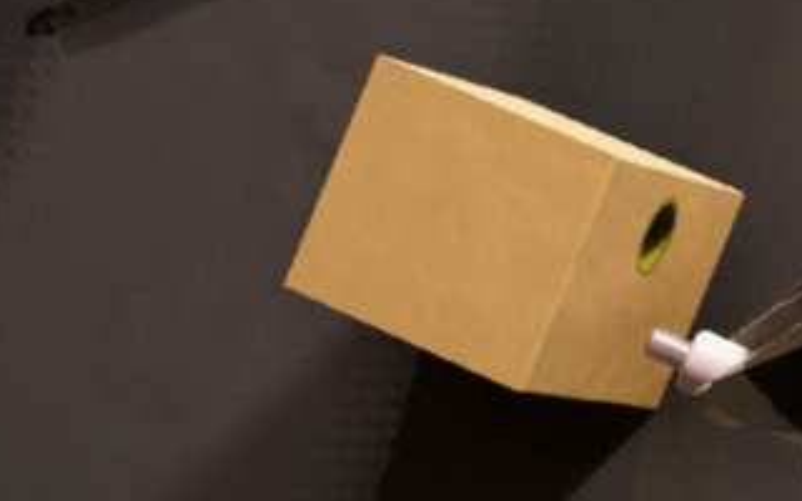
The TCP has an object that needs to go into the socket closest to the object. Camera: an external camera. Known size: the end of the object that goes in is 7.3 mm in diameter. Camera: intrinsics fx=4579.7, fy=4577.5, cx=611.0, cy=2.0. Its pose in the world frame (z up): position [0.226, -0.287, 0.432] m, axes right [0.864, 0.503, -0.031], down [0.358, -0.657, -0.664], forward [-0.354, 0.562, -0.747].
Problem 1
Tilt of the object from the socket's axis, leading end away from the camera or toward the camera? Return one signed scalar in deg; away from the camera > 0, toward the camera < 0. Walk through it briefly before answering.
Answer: If it were straight, the object would be seen about 71° from end-on
It's seen about 84° from end-on
Its back end leans 84 - 71 = 13° away from the camera, so its leading end points toward the camera
=> -13
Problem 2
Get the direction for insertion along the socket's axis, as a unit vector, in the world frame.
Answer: [-1.00, 0.00, 0.00]
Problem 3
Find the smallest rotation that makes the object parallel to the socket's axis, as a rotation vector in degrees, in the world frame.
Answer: [0, -11, -7]
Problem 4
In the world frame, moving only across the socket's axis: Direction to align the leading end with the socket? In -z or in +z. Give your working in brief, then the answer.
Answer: Move down in the image ≈ -11.1 mm, along [0.00, -0.83, -0.55]
Move away from the camera ≈ 0.5 mm, along [0.00, 0.55, -0.83]
z: -11.1 × -0.55 + 0.5 × -0.83 = 5.7 mm
=> +z
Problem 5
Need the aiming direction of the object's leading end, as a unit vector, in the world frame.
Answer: [-0.98, -0.11, 0.19]
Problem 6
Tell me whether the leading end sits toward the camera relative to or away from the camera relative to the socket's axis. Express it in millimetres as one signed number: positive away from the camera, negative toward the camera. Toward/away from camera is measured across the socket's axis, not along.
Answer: -0.5
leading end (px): (647, 339)
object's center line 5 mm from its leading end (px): (688, 358)
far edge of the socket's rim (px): (668, 241)
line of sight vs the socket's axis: 71 degrees
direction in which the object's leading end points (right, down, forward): [-0.91, -0.40, 0.14]
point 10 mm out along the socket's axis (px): (735, 269)
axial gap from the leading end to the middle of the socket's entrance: 4.0 mm
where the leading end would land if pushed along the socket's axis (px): (616, 326)
